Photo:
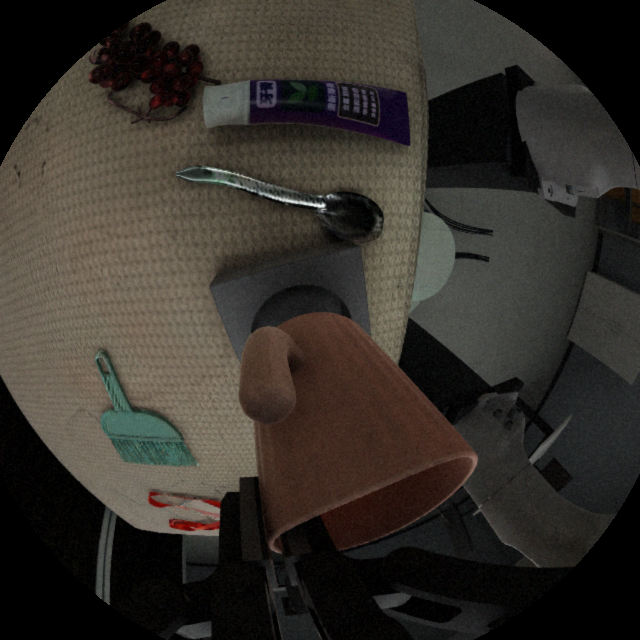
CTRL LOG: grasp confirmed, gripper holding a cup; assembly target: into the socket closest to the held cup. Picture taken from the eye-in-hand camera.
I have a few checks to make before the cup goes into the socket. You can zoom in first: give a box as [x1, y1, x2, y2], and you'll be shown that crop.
[150, 230, 540, 620]
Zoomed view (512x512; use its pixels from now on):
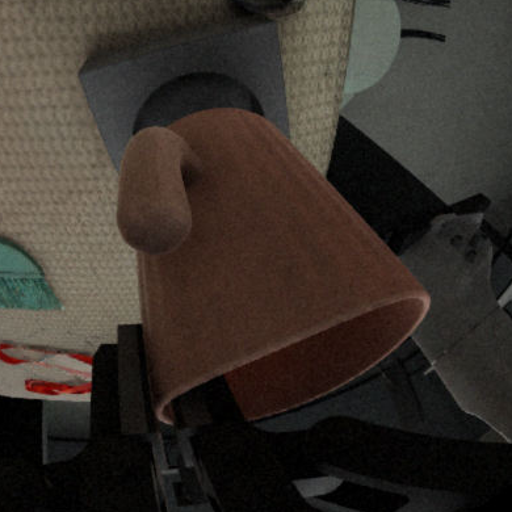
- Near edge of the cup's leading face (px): [190, 112]
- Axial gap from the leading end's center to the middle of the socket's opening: 39.0 mm
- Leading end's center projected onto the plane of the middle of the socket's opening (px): [200, 140]

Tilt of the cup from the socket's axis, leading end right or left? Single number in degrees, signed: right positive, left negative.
-1
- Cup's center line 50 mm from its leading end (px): [250, 262]
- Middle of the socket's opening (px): [201, 137]

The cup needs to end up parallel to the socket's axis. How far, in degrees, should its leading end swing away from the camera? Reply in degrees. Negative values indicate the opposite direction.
1
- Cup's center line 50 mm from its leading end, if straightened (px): [246, 262]
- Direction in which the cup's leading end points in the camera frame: [-0.26, -0.42, 0.87]

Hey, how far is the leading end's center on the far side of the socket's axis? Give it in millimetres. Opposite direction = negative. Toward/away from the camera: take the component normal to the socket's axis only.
1.2

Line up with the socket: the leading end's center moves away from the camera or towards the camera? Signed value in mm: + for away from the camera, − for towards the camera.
-1.2
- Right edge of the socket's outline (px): [264, 114]
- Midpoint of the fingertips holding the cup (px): [153, 360]
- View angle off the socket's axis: 30 deg
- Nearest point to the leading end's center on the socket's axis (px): [216, 177]
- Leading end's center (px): [215, 180]
